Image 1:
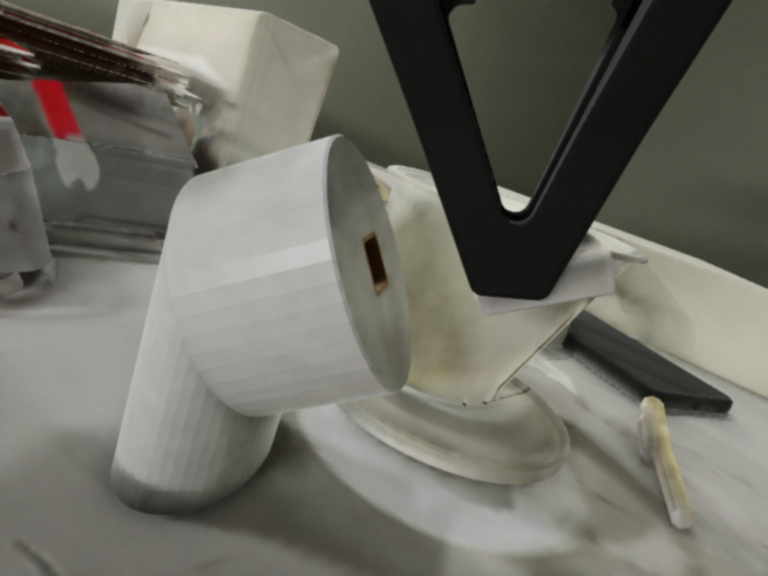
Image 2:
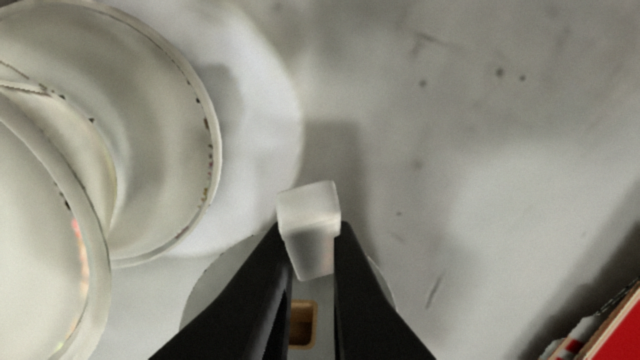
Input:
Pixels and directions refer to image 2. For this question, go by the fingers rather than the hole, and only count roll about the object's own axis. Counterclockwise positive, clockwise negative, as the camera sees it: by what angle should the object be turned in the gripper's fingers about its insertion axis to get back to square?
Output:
-11°
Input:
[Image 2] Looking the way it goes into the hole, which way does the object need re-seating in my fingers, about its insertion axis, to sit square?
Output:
Clockwise
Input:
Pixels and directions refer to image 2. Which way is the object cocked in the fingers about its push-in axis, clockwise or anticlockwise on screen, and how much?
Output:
anticlockwise, 11°
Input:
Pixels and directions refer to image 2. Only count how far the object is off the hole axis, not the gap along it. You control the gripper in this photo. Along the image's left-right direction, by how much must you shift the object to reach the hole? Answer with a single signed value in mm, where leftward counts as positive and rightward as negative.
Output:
+9.9 mm
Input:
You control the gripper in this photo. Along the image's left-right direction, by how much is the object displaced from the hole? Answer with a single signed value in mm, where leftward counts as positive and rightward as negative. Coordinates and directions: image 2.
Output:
-9.9 mm
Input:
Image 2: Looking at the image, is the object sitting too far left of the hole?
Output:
No
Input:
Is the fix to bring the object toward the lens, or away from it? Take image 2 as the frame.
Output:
Toward the lens, 6.1 mm.
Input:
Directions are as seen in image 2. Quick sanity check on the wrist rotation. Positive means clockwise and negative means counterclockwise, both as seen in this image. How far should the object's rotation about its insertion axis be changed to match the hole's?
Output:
13°
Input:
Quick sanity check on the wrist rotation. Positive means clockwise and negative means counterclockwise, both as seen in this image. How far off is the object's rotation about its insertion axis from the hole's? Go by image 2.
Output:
-13°
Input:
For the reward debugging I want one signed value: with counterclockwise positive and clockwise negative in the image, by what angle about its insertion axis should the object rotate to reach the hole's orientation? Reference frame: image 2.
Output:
-13°
